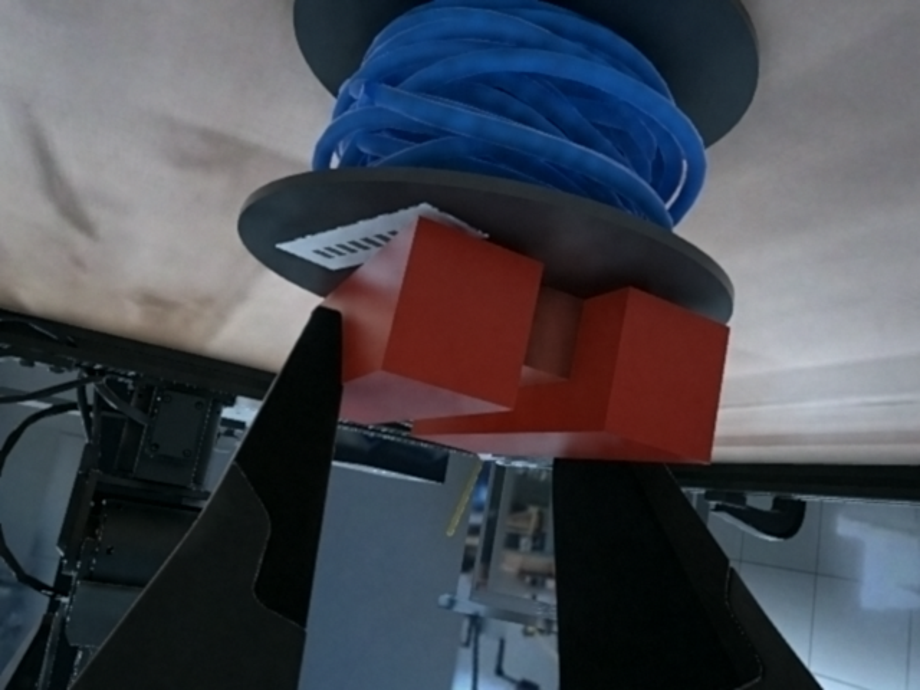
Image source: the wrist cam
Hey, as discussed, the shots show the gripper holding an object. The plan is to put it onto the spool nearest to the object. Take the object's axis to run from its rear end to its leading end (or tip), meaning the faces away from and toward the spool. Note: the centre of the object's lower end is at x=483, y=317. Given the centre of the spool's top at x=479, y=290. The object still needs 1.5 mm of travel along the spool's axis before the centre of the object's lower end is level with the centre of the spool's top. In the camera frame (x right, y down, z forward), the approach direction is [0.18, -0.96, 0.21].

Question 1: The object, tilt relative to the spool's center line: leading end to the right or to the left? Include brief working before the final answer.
Leading end at x=483, y=317
10 mm back along its center line: x=469, y=377
If it were straight, that would be at x=472, y=378
The difference has a component of 2.5 px to the left
At about 6.42 px/mm, that's 2.5 / 6.42 = 0.4 mm
Its rear end leans asin(0.4 / 10) = 2° that way, so its leading end points to the right
So: right

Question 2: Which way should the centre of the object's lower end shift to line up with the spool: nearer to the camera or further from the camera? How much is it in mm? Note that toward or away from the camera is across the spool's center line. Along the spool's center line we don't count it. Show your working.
Leading end at x=483, y=317, spool at x=479, y=290
Gap along the axis ≈ 1.5 mm
Pushed straight on, it lands at x=484, y=308
Its miss has a component of 16.1 px further from the camera
Scale that way ≈ 1.77 px/mm
Offset = 16.1 / 1.77 = 9.1 mm
So: 9.1 mm nearer
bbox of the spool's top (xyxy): [237, 182, 733, 354]
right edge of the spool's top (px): x=720, y=333
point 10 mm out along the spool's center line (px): x=468, y=356
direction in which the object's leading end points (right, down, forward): [0.21, -0.95, 0.21]
